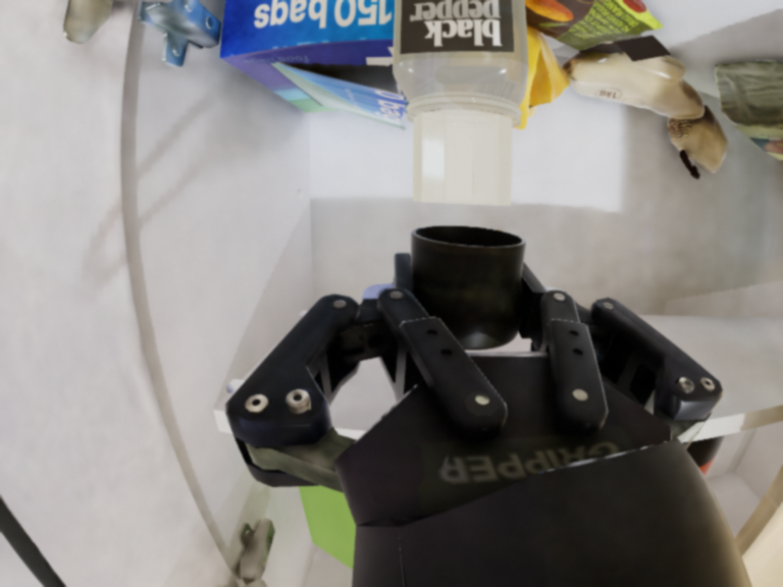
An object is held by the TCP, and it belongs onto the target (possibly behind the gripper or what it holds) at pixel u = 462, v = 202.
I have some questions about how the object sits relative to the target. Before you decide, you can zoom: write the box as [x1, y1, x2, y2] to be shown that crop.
[350, 140, 580, 370]
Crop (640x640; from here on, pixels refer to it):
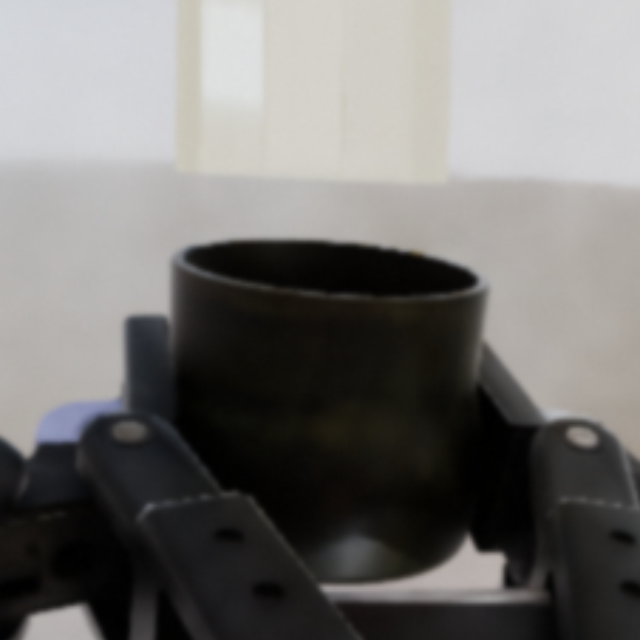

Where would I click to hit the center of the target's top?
(312, 174)

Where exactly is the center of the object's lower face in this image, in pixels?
(331, 263)

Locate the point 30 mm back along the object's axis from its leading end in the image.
(316, 457)

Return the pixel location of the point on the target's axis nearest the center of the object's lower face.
(309, 255)

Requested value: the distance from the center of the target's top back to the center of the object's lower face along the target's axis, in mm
12.4 mm

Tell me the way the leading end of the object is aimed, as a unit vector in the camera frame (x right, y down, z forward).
[0.01, -0.94, -0.34]

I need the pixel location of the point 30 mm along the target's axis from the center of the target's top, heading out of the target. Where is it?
(304, 366)

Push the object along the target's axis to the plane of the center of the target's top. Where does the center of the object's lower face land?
(334, 177)
